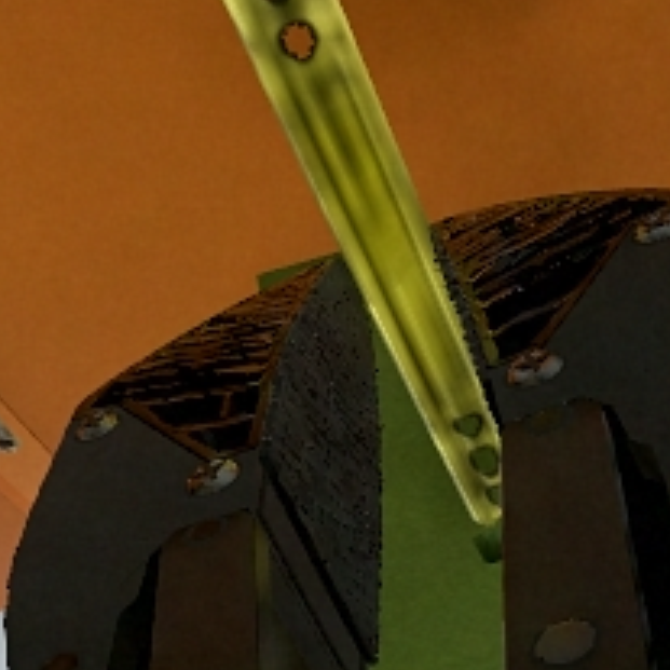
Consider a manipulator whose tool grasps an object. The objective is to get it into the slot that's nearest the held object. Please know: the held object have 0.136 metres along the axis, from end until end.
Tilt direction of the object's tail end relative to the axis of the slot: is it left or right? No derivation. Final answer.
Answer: left
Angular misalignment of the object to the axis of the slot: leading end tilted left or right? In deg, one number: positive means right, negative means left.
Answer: +6
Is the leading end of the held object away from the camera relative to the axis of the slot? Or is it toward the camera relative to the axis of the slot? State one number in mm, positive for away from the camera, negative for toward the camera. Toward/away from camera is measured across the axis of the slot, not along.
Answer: +2.4
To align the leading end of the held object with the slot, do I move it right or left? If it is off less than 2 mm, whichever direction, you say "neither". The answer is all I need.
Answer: neither
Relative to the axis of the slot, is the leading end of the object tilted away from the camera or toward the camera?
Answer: toward
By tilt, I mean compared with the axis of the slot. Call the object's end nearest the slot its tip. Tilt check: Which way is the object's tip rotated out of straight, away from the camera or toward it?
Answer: The tip is rotated 15° toward the camera.
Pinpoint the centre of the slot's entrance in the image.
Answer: (521, 538)
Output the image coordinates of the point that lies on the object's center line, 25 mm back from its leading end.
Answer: (474, 437)
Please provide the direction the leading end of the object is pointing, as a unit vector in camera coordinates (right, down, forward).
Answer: [0.30, 0.80, 0.52]
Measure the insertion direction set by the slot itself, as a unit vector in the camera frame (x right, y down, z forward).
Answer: [0.16, 0.67, 0.73]
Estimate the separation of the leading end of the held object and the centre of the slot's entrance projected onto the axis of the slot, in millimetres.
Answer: 7.4
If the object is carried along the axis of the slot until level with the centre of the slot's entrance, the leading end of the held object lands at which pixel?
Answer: (514, 528)
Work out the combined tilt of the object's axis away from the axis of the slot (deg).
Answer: 16
